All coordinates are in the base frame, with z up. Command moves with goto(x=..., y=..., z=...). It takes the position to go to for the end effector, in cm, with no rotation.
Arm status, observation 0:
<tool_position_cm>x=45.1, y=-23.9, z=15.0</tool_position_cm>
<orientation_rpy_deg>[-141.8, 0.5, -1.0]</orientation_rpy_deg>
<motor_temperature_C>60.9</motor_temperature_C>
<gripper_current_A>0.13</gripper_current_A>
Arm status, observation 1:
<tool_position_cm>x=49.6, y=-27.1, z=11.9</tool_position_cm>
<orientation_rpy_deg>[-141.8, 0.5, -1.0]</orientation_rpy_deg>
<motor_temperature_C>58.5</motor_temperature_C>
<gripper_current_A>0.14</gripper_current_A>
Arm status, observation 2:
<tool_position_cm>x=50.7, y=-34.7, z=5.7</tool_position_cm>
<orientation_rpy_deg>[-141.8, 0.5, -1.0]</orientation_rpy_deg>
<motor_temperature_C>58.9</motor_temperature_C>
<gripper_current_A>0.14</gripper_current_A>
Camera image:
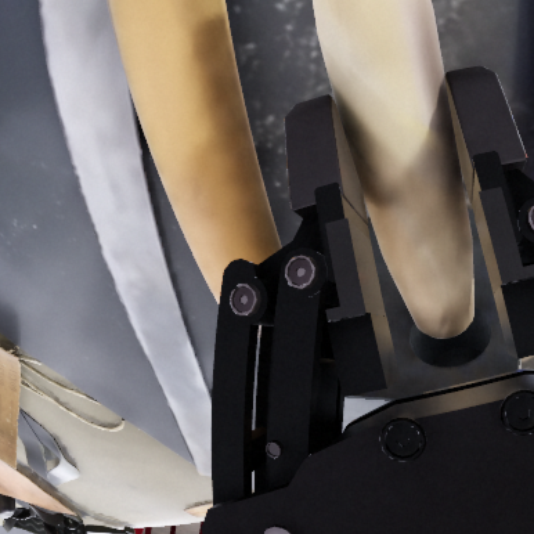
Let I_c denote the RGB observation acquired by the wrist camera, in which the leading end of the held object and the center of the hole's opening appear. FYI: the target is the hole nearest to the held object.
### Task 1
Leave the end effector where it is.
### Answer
goto(x=50.7, y=-34.7, z=5.7)
